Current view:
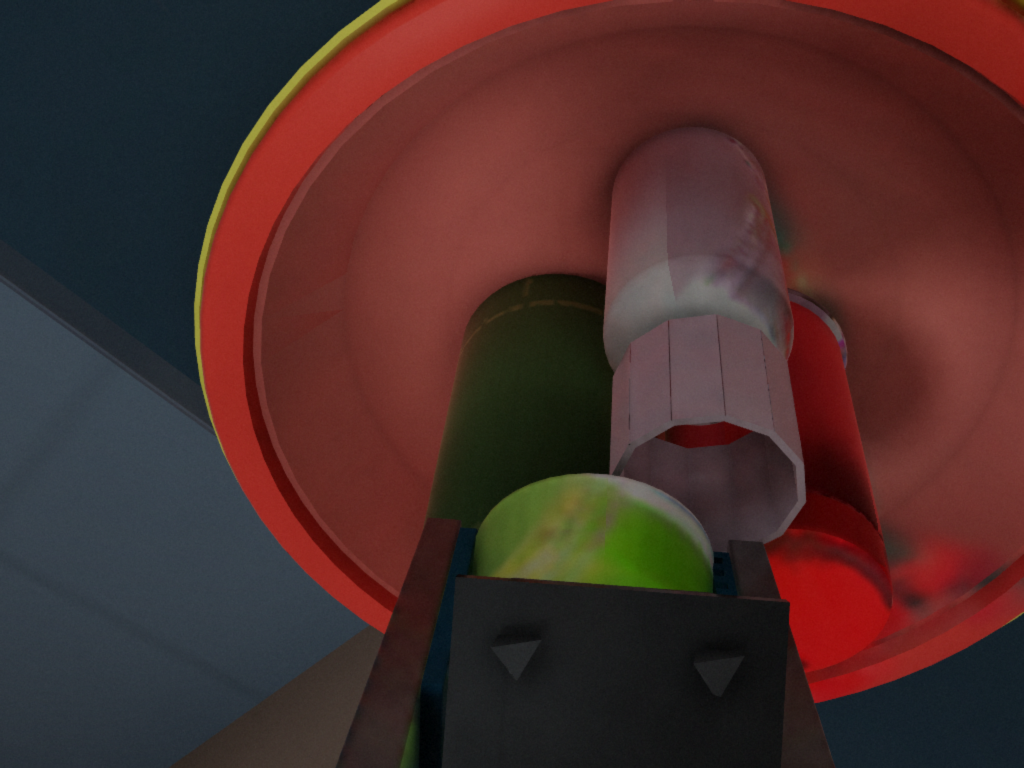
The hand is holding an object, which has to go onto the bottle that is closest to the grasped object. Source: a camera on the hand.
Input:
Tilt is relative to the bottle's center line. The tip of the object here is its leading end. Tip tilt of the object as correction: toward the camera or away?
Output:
As correction, the tip should be tilted 2° away from the camera.
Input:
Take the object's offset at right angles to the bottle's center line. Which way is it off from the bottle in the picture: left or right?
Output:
Left
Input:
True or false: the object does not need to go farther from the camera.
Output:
True
